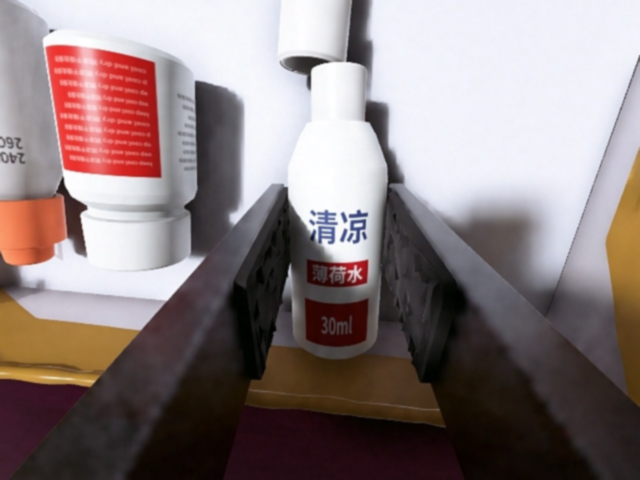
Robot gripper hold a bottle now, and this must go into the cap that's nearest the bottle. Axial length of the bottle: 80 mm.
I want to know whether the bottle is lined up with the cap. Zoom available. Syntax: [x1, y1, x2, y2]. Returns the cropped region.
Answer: [160, 30, 460, 330]
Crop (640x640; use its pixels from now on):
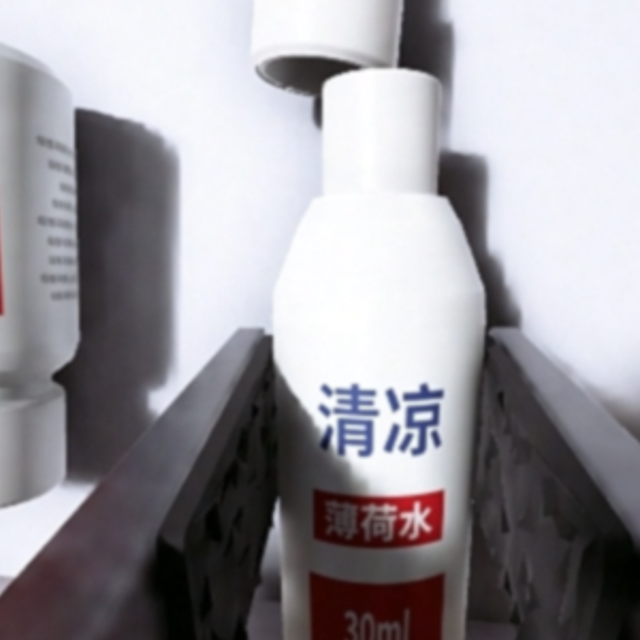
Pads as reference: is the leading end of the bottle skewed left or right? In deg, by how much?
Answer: 0°
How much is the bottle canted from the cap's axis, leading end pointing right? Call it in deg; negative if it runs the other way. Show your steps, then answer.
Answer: Leading end at (381, 85)
50 mm back along its center line: (375, 473)
If it were straight, that would be at (340, 473)
The difference has a component of 35.3 px right
At about 6.86 px/mm, that's 35.3 / 6.86 = 5.1 mm
Its rear end leans asin(5.1 / 50) = 6° that way, so its leading end points left
Answer: -6
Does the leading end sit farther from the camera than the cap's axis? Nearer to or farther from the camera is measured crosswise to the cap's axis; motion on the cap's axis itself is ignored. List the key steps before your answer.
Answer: Leading end at (381, 85), cap at (323, 79)
Gap along the axis ≈ 1.3 mm
Pushed straight in, it lands at (382, 73)
Its miss has a component of 12.9 px closer to the camera
Scale that way ≈ 2.58 px/mm
Offset = 12.9 / 2.58 = 5.0 mm
Answer: no
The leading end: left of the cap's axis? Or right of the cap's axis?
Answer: right
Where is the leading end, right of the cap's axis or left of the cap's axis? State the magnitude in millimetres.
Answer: right, 7.3 mm
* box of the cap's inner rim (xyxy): [266, 57, 379, 96]
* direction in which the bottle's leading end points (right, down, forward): [0.00, -0.96, -0.29]
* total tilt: 6°
